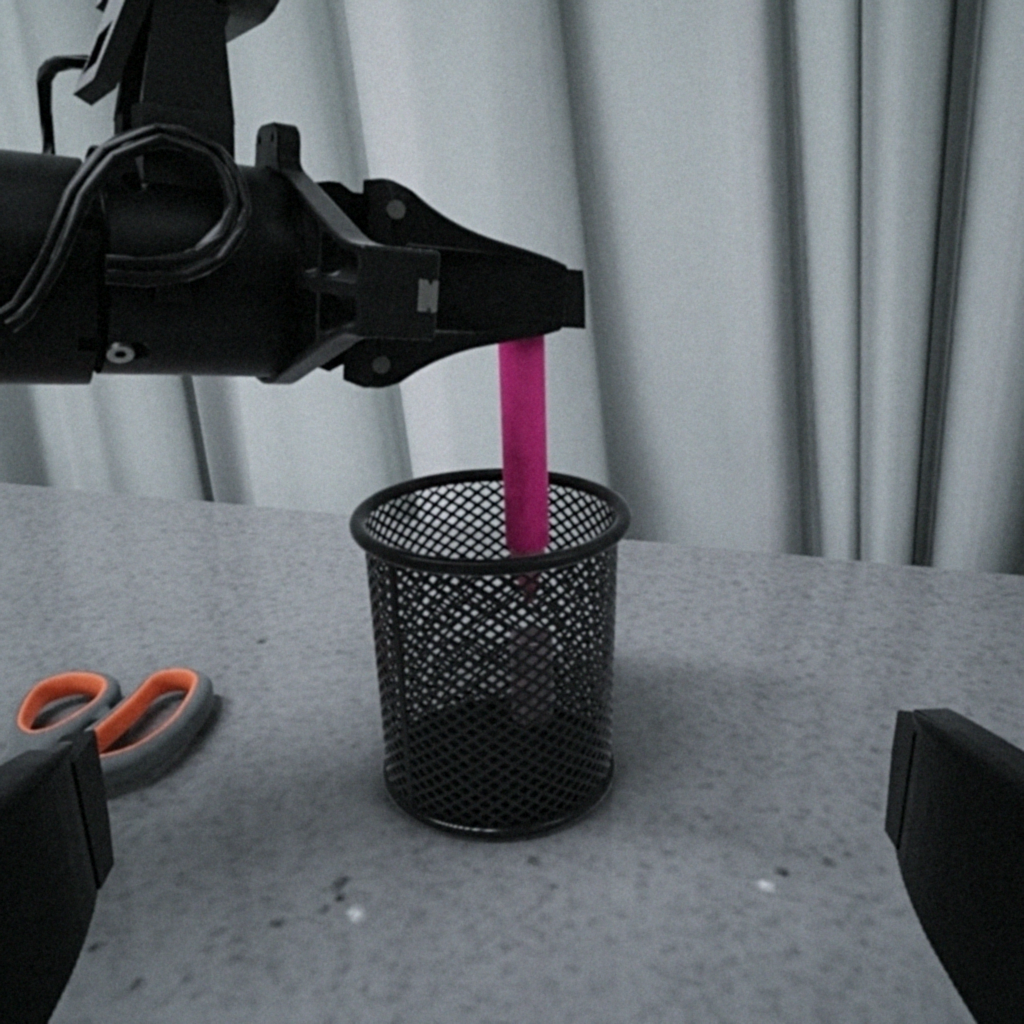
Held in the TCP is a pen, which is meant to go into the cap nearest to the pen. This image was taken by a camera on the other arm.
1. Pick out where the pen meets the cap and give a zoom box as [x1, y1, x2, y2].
[440, 520, 630, 710]
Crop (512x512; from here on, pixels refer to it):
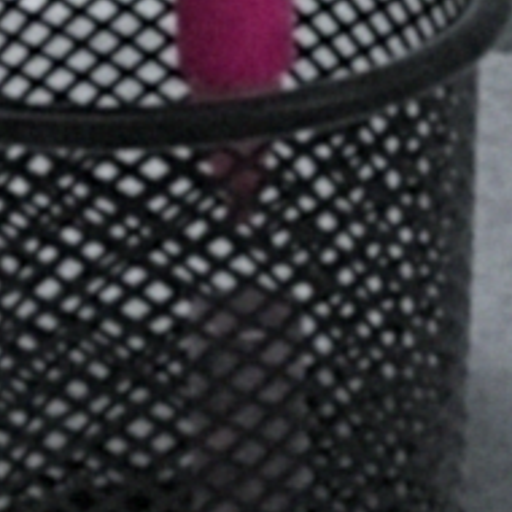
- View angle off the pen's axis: 65.2°
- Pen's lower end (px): [240, 220]
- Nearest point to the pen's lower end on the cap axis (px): [243, 195]
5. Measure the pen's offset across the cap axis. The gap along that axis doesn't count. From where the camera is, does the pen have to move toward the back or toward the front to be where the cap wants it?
back
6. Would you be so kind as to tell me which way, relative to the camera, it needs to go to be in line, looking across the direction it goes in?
Away from the camera
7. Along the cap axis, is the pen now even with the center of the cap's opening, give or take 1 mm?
No
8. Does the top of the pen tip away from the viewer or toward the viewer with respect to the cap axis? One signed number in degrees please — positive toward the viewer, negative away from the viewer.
-0.4
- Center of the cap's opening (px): [245, 310]
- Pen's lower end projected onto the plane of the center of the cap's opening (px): [242, 337]
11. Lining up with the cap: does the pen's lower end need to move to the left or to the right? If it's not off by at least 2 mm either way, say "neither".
neither
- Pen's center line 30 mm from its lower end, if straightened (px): [236, 12]
